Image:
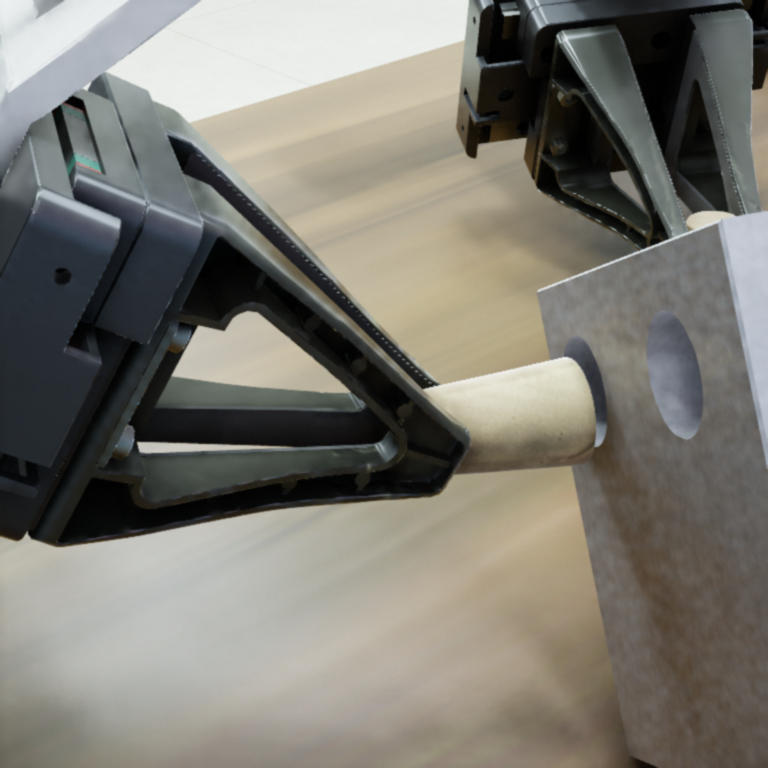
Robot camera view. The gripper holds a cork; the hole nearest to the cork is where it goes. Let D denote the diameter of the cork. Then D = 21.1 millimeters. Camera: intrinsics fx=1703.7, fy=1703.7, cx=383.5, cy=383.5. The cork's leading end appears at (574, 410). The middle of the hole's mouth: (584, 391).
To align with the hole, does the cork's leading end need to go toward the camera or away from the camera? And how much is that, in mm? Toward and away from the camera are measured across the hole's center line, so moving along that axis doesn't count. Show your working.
Leading end at (574, 410), hole at (584, 391)
Gap along the axis ≈ 3.5 mm
Pushed straight in, it lands at (591, 407)
Its miss has a component of 3.4 px toward the camera
Scale that way ≈ 1.74 px/mm
Offset = 3.4 / 1.74 = 2.0 mm
So: 2.0 mm away

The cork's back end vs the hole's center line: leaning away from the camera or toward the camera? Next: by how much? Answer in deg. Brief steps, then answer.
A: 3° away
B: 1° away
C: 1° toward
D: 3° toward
If it were straight, the cork would be seen about 71° from end-on
It's seen about 68° from end-on
Its back end leans 71 - 68 = 3° toward the camera, so its leading end points away from the camera
So: D

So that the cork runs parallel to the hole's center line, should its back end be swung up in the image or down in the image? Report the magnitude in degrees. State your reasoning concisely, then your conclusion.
Leading end at (574, 410)
20 mm back along its center line: (477, 425)
If it were straight, that would be at (476, 430)
The difference has a component of 4.7 px up in the image
At about 5.26 px/mm, that's 4.7 / 5.26 = 0.9 mm
Its back end leans asin(0.9 / 20) = 3° that way, so its leading end points down in the image
So: 3° down

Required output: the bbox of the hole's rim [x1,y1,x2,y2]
[563, 335, 607, 446]

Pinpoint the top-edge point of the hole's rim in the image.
(573, 335)

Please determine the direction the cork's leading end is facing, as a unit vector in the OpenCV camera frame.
[0.95, -0.14, 0.27]

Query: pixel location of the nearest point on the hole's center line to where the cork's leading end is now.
(567, 394)
